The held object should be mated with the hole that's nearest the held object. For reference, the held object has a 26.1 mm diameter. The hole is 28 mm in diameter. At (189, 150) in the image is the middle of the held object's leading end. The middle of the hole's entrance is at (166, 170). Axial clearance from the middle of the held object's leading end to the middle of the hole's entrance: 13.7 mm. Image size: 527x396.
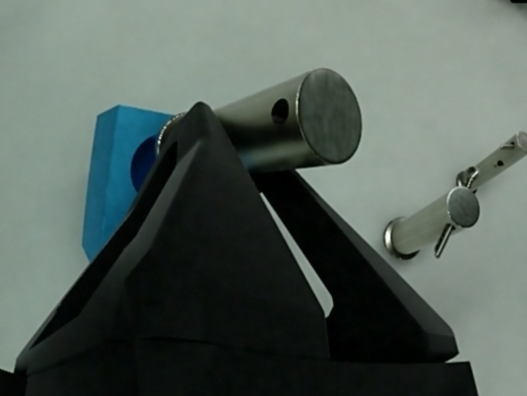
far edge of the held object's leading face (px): (222, 154)
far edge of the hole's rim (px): (200, 173)
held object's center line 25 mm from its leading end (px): (228, 141)
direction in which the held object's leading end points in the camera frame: [-0.50, 0.13, 0.85]
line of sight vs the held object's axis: 26 deg
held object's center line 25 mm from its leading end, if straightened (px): (225, 151)
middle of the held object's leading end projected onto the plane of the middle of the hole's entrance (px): (175, 150)

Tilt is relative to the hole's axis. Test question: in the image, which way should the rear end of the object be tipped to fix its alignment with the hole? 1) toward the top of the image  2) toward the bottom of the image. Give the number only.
2

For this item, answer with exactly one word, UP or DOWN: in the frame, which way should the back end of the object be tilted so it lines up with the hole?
DOWN

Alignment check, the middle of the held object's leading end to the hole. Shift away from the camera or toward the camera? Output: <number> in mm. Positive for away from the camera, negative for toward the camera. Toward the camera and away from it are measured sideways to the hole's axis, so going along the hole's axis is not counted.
-3

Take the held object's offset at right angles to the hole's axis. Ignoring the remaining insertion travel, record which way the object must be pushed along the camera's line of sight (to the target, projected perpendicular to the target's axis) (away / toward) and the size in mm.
Toward, 3 mm

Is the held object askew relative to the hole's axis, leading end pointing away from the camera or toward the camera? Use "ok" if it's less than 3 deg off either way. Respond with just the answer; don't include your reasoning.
ok

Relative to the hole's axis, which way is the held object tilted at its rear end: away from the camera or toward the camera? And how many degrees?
1 deg away
